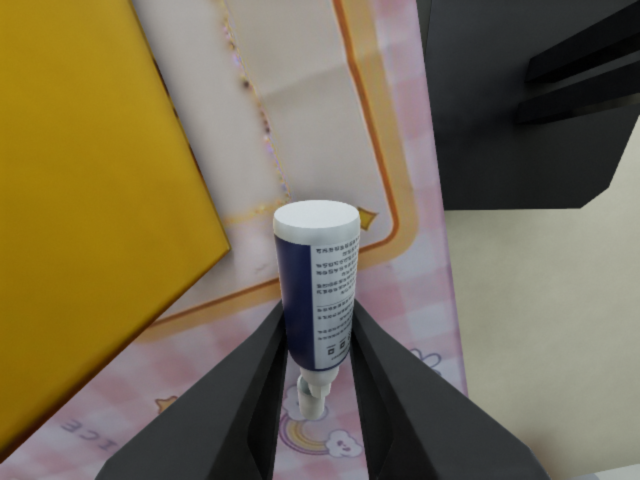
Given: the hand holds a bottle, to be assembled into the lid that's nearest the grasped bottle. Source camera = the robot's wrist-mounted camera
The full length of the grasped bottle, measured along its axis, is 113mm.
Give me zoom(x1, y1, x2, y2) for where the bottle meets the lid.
zoom(240, 320, 380, 460)
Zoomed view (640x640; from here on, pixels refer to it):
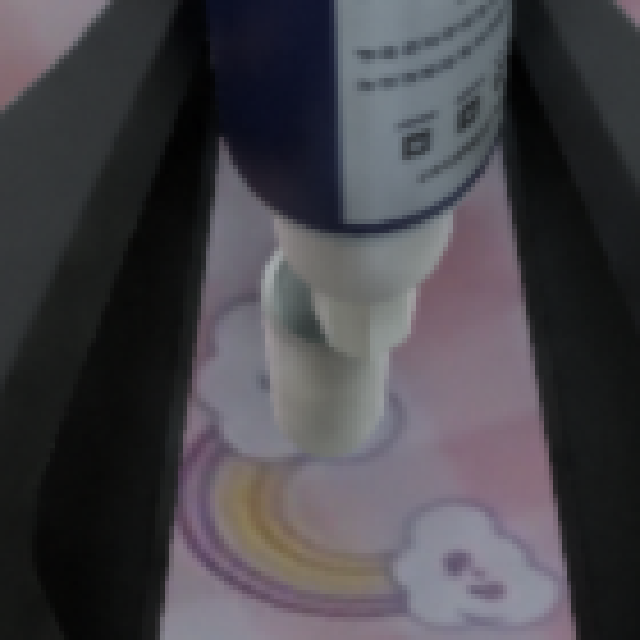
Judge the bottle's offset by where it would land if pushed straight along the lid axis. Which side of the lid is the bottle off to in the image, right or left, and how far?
Right, 5 mm
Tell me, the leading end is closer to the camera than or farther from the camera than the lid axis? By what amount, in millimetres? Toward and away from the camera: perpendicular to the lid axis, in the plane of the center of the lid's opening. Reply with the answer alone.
6 mm closer
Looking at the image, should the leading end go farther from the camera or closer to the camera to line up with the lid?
Farther
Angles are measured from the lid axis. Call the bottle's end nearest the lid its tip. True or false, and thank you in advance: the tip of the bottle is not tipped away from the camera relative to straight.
False
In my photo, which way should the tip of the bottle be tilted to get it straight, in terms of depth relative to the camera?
Toward the camera
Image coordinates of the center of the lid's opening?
(326, 286)
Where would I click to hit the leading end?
(365, 301)
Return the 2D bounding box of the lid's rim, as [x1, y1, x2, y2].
[272, 235, 380, 342]
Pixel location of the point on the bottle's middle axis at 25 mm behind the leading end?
(363, 187)
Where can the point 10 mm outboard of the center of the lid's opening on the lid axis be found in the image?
(324, 233)
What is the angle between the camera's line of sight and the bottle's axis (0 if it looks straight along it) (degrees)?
26.7
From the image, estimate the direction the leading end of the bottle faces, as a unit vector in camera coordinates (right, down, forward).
[0.01, 0.89, 0.46]
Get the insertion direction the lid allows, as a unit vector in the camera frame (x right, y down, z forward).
[0.01, 0.95, 0.31]
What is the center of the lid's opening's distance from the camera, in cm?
16.0 cm
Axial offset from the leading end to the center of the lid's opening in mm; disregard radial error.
5 mm
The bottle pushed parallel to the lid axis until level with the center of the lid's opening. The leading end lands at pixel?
(365, 328)
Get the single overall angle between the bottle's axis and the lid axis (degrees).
9.1
